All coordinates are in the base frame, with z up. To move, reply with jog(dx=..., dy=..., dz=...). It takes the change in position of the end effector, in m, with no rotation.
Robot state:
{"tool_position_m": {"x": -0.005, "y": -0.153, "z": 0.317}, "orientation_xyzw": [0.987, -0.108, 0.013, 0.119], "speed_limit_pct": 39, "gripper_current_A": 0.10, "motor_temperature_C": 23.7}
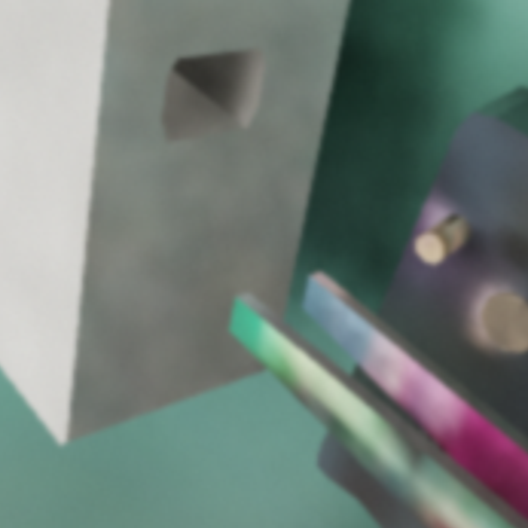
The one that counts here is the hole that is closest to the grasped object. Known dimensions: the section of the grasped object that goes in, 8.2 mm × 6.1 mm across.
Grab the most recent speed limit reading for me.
39%
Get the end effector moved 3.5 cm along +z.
jog(dx=0.000, dy=0.000, dz=0.035)
